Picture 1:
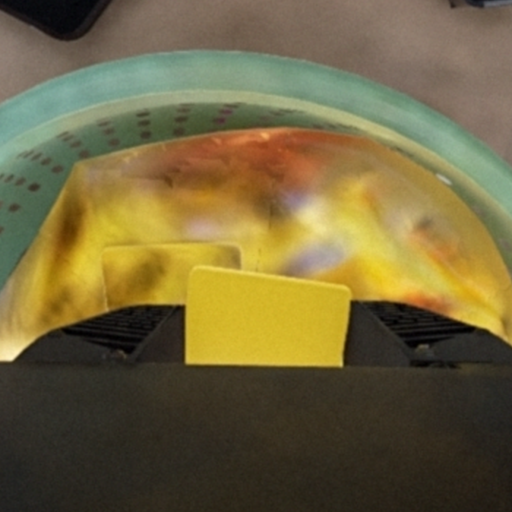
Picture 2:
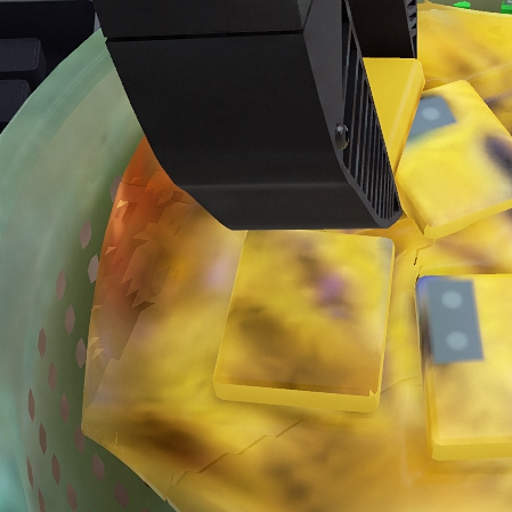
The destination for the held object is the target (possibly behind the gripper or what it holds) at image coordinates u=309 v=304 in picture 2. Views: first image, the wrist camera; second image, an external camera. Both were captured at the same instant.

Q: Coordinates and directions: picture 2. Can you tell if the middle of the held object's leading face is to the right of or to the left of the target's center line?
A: Right

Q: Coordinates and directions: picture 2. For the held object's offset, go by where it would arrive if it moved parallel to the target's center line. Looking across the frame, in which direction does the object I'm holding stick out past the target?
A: To the right.

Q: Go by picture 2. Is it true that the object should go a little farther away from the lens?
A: No

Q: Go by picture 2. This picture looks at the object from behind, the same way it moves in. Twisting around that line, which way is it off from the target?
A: Clockwise.

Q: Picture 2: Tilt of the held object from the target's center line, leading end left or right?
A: Right

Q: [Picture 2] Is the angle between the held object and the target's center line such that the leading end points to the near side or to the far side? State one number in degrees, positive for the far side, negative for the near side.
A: -2
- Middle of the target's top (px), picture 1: (172, 303)
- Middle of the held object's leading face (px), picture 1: (263, 336)
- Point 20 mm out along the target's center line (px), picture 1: (162, 335)
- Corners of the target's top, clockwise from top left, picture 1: (97, 253), (240, 248), (245, 352), (112, 355)
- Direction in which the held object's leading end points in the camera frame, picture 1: [0.00, -0.25, 0.97]
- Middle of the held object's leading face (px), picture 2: (331, 146)
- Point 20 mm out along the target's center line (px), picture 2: (307, 242)
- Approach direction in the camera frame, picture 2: [-0.08, 0.62, 0.78]
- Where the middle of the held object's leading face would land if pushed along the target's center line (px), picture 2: (331, 208)
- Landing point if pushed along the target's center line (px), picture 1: (264, 306)
